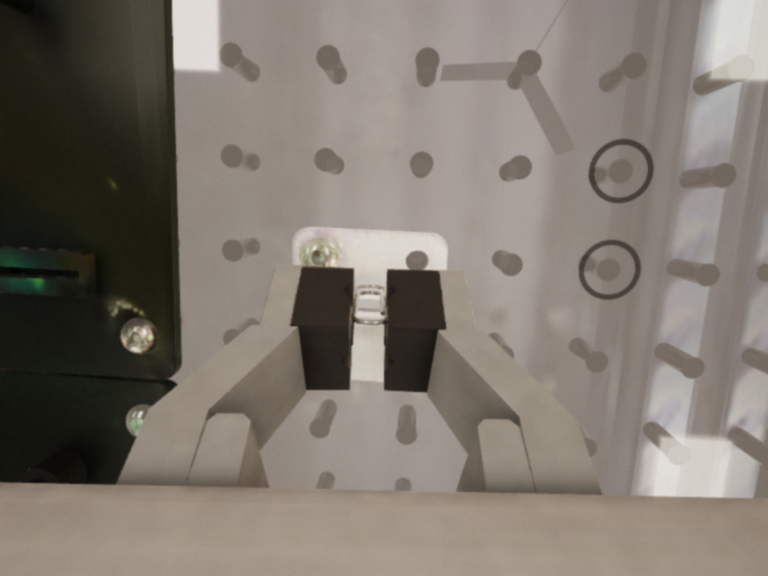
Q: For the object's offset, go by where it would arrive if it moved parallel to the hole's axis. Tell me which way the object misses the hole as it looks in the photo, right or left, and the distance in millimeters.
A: Right, 2.1 millimeters
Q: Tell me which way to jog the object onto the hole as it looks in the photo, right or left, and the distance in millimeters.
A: Left, 2.1 millimeters
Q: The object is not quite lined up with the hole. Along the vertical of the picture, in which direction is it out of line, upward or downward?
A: Upward
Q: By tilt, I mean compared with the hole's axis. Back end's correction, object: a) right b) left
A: b
